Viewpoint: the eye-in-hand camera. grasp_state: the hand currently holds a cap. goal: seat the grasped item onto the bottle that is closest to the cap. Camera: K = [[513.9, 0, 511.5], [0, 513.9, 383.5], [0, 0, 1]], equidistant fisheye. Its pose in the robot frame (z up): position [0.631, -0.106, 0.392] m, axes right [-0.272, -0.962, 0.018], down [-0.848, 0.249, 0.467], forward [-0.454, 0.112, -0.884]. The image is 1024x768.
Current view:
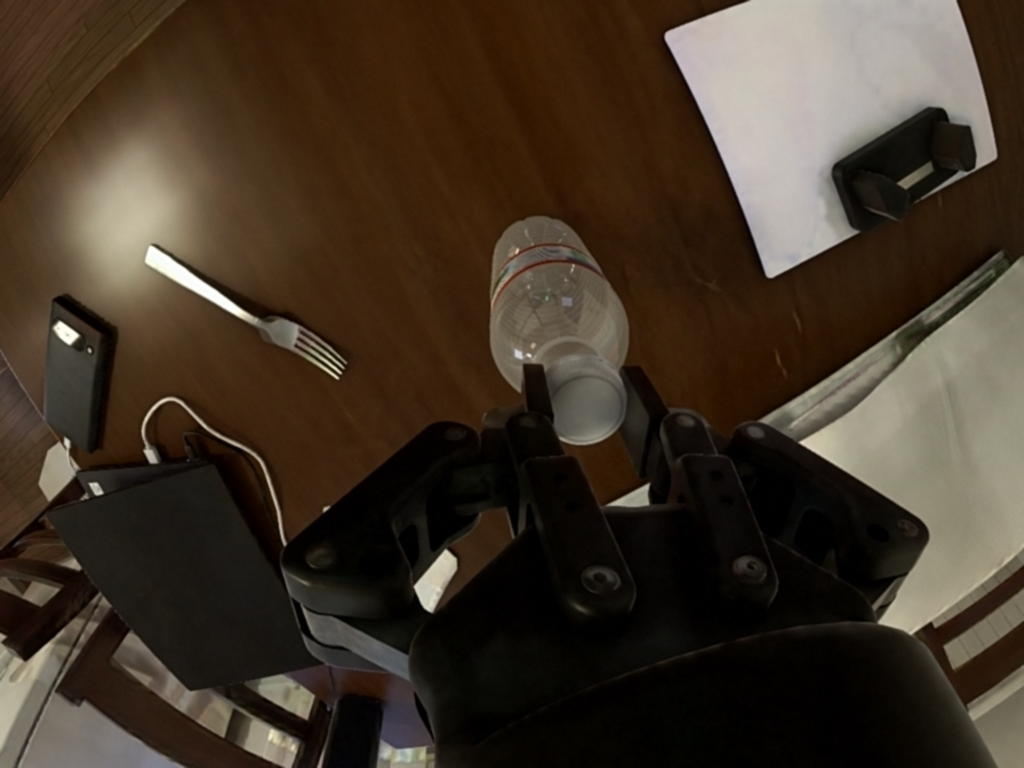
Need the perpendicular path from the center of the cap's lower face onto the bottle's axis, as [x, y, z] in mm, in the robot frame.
[-5.6, 1.9, 0.0]

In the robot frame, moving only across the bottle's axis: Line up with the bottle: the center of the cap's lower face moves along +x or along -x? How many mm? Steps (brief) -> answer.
Move right ≈ -2.0 mm, along [0.01, -1.00, 0.00]
Move farther from the camera ≈ 5.5 mm, along [-1.00, -0.01, 0.00]
x: -2.0 × 0.01 + 5.5 × -1.0 = -5.5 mm
Answer: 5.5 mm -x

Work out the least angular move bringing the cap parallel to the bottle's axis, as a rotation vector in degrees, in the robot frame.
[-1, -1, 0]

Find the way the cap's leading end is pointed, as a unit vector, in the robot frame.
[-0.02, 0.01, -1.00]

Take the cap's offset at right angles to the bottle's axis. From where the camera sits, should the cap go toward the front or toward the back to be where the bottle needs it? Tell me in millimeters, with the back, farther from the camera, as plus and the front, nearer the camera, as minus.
+5.5 mm

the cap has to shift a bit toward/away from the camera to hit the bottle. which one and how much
away, 5.5 mm
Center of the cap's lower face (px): (580, 392)
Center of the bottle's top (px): (572, 384)
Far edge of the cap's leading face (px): (589, 427)
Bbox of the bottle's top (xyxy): [539, 354, 605, 413]
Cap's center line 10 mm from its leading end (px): (584, 407)
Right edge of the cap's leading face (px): (621, 381)
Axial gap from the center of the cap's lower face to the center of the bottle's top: 16.6 mm
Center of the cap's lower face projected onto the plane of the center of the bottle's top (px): (574, 370)
